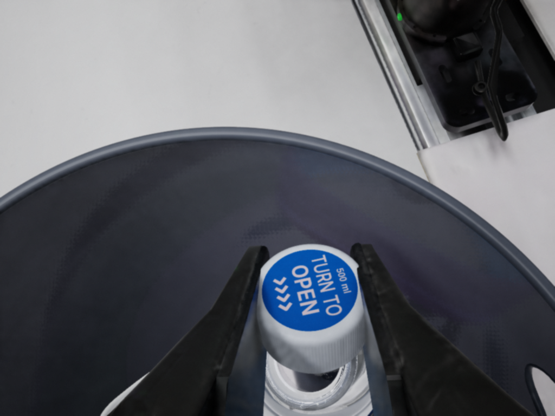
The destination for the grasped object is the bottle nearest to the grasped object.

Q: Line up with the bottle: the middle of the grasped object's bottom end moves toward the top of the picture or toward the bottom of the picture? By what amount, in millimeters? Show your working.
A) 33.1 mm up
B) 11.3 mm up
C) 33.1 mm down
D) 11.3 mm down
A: Leading end at (313, 320), bottle at (305, 360)
Gap along the axis ≈ 10.4 mm
Pushed straight on, it lands at (314, 321)
Its miss has a component of 39.2 px toward the top of the picture
Scale that way ≈ 3.48 px/mm
Offset = 39.2 / 3.48 = 11.3 mm
=> D
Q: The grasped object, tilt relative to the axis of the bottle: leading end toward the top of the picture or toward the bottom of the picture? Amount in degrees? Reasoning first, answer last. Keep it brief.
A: Leading end at (313, 320)
10 mm back along its center line: (310, 301)
If it were straight, that would be at (311, 318)
The difference has a component of 17.6 px toward the top of the picture
At about 3.89 px/mm, that's 17.6 / 3.89 = 4.5 mm
Its rear end leans asin(4.5 / 10) = 27° that way, so its leading end points toward the bottom of the picture
=> down, 27 degrees
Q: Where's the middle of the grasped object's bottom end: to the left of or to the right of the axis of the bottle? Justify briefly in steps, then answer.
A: Leading end at (313, 320), bottle at (305, 360)
Gap along the axis ≈ 10.4 mm
Pushed straight on, it lands at (314, 321)
Its miss has a component of 10.2 px right
Scale that way ≈ 3.35 px/mm
Offset = 10.2 / 3.35 = 3.0 mm
=> right
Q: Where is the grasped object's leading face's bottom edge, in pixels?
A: (312, 374)
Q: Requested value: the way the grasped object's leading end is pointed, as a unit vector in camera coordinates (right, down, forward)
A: [0.12, 0.67, 0.73]
